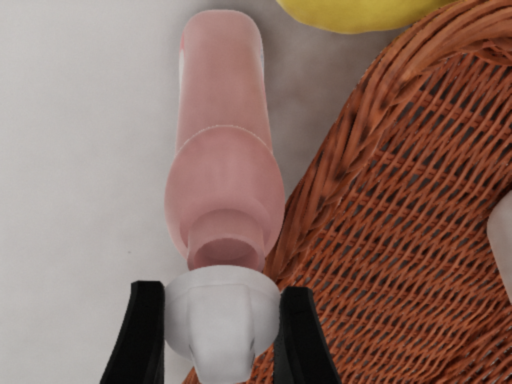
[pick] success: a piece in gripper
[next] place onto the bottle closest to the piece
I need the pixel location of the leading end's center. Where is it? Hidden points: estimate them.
(220, 300)
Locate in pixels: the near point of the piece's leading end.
(219, 262)
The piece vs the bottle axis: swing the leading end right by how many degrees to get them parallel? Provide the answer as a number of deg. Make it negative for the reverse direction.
1
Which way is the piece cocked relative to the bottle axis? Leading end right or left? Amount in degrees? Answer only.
1° left
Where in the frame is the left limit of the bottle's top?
(186, 263)
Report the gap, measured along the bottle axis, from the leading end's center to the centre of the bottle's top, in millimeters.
9
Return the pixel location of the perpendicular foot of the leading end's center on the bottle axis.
(226, 290)
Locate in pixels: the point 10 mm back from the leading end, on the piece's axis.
(222, 337)
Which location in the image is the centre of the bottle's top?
(226, 262)
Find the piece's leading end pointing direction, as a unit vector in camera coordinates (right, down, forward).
[-0.07, -0.70, 0.71]
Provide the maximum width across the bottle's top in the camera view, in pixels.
78
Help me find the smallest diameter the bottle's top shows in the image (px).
55
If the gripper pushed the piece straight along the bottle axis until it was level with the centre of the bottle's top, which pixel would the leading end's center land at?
(220, 272)
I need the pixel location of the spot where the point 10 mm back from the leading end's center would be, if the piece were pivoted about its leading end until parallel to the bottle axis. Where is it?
(220, 334)
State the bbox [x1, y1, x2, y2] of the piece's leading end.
[159, 262, 280, 332]
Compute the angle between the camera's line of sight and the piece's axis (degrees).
55
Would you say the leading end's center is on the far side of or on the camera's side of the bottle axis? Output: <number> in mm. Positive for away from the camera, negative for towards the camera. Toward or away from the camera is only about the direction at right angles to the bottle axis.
3
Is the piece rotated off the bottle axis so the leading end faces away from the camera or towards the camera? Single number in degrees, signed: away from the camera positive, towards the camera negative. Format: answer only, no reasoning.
-6
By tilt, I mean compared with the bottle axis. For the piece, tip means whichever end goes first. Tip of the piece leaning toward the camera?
Yes
